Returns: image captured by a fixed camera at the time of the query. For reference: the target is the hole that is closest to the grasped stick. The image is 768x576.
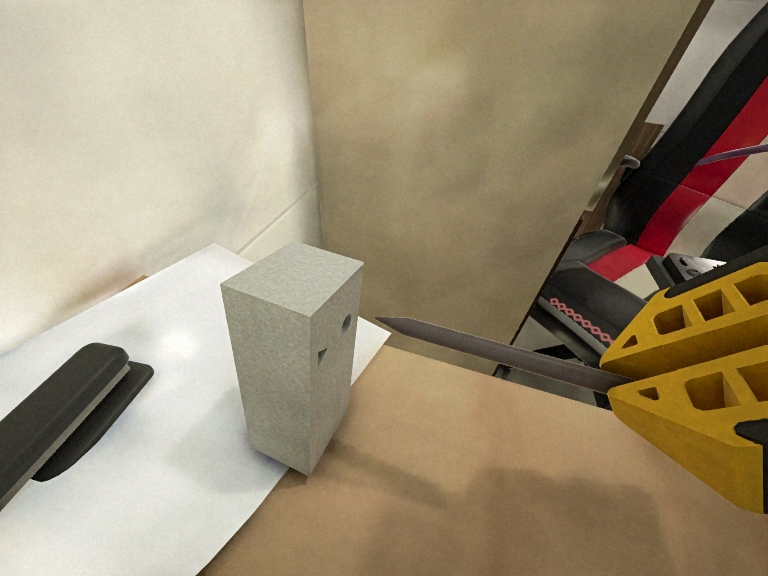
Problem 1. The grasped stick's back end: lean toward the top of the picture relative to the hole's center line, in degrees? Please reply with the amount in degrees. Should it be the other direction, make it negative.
3.1

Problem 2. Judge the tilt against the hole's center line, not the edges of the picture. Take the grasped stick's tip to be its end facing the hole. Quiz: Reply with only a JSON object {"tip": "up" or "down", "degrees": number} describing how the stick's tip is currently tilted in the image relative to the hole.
{"tip": "down", "degrees": 3.1}

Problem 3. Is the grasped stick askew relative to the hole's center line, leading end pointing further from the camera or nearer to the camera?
Further
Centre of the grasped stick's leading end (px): (375, 317)
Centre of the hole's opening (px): (346, 324)
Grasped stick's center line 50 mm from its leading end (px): (486, 349)
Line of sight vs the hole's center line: 72.1 deg
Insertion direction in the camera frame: [-0.93, -0.30, 0.23]
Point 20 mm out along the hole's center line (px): (386, 338)
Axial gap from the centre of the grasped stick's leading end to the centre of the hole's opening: 11.5 mm
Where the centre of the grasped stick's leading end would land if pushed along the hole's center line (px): (352, 309)
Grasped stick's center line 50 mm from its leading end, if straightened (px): (484, 355)
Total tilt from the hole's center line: 3.7 deg
